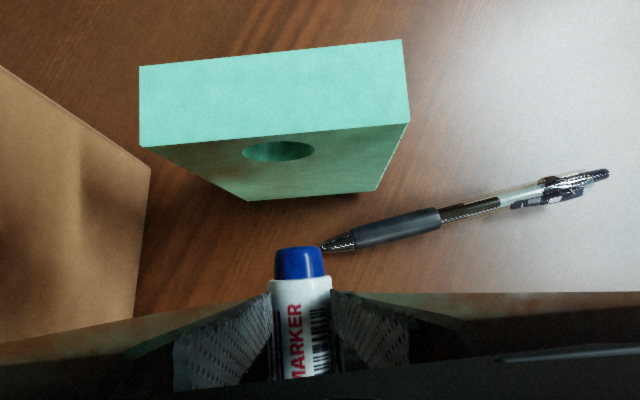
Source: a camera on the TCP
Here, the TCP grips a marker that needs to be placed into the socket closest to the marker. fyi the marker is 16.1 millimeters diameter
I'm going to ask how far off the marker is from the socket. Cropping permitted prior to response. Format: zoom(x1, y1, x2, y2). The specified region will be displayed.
zoom(110, 20, 490, 400)
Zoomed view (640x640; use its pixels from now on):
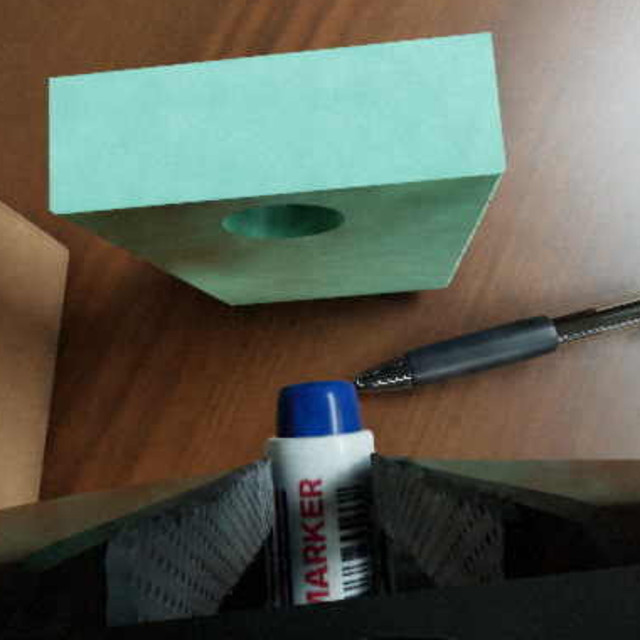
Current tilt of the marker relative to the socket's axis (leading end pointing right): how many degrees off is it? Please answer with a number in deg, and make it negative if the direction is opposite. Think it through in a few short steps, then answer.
Leading end at (315, 382)
20 mm back along its center line: (324, 518)
If it were straight, that would be at (324, 518)
The difference has a component of 0.7 px right
At about 6.79 px/mm, that's 0.7 / 6.79 = 0.1 mm
Its back end leans asin(0.1 / 20) = 0° that way
Final answer: 0
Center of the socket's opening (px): (284, 222)
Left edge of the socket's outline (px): (222, 226)
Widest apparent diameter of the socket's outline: 123 px
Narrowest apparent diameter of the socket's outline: 34 px
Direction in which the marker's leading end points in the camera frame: [-0.08, -0.99, 0.15]
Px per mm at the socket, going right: 6.5
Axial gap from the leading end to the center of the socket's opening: 24.6 mm
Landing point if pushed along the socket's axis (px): (305, 225)
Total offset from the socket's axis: 3.8 mm
